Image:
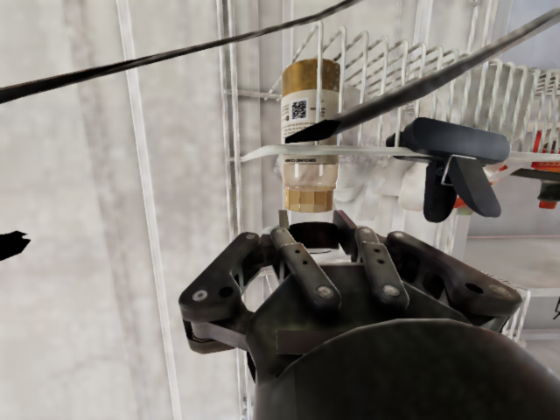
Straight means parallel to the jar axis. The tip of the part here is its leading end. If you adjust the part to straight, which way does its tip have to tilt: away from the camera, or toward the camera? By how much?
Toward the camera, 30 degrees

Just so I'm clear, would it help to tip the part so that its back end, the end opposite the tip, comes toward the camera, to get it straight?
No

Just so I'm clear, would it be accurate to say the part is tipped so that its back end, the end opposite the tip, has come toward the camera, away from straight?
Yes

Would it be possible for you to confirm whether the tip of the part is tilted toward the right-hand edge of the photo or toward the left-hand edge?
It is tilted toward the left-hand edge.

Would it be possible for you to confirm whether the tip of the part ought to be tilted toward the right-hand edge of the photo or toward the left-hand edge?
It ought to be tilted toward the right-hand edge.

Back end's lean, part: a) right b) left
a

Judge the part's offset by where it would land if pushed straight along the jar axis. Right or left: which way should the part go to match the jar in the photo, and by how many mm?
Left, 2.4 mm

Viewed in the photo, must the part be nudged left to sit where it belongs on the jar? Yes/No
Yes
